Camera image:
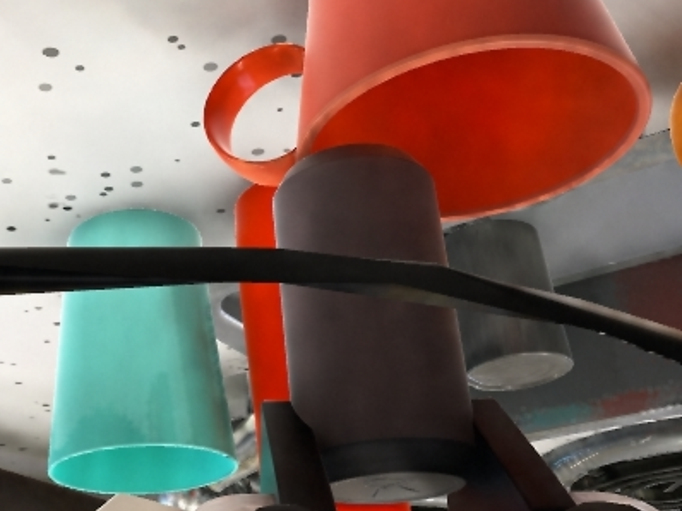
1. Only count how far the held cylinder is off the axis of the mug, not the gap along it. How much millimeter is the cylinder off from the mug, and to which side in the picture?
20 mm to the left
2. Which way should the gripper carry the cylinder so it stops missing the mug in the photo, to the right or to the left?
It should carry it to the right.
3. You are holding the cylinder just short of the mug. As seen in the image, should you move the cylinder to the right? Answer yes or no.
Yes
